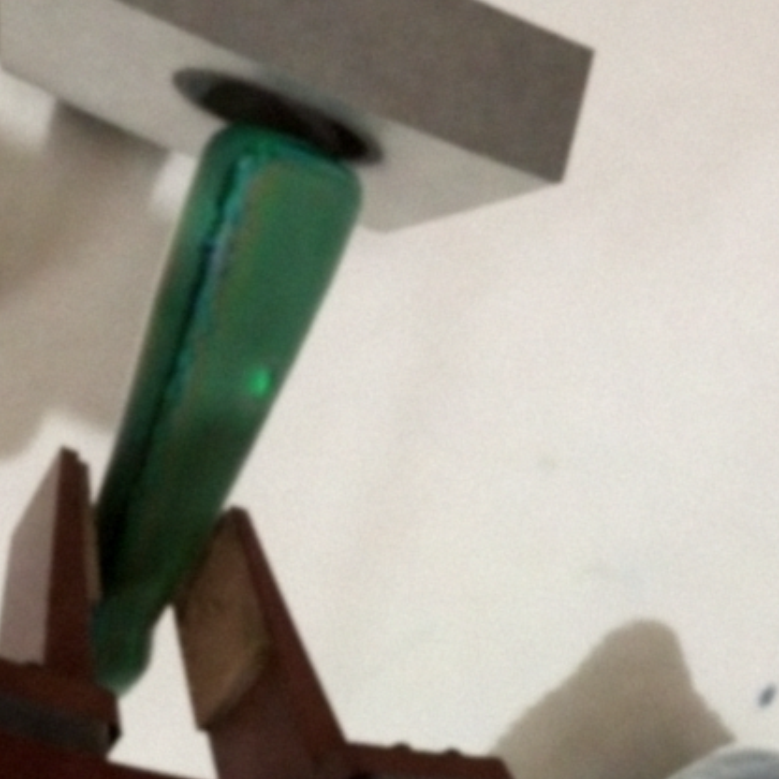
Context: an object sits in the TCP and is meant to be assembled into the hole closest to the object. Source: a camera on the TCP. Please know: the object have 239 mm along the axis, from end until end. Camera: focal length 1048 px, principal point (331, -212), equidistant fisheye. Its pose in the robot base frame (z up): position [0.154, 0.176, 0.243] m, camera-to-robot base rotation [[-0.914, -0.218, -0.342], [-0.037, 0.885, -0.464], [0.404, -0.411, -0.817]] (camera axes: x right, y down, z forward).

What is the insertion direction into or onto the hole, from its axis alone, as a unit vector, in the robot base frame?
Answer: [-0.31, -0.95, 0.00]
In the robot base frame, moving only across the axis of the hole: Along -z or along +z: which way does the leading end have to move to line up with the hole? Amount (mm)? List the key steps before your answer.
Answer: Move right ≈ -4.5 mm, along [-0.91, 0.30, 0.30]
Move to the far side ≈ -7.8 mm, along [-0.29, 0.09, -0.95]
z: -4.5 × 0.3 + -7.8 × -0.95 = 6.1 mm
Answer: 6.1 mm +z
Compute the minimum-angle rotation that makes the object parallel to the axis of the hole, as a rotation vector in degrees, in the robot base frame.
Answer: [0, 0, 0]
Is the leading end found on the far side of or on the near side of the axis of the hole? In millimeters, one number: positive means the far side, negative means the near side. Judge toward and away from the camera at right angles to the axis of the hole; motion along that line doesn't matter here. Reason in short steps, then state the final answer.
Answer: Leading end at (292, 152), hole at (277, 120)
Gap along the axis ≈ 2.6 mm
Pushed straight in, it lands at (297, 139)
Its miss has a component of 11.0 px to the far side
Scale that way ≈ 1.4 px/mm
Offset = 11.0 / 1.4 = 7.9 mm
Answer: 7.9
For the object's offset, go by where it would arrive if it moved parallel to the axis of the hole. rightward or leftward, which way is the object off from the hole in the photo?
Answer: rightward
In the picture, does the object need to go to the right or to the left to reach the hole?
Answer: It needs to go to the left.
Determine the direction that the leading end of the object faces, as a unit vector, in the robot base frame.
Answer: [-0.31, -0.95, 0.01]
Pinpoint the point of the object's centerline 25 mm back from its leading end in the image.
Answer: (245, 277)
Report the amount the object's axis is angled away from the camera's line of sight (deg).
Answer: 77
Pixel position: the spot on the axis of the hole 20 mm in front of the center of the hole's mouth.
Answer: (238, 222)
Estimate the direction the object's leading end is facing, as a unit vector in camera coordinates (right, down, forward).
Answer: [0.32, -0.78, 0.54]
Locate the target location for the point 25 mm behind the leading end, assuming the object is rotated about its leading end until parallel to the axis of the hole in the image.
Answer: (245, 276)
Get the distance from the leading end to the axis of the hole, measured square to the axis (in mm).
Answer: 9.1
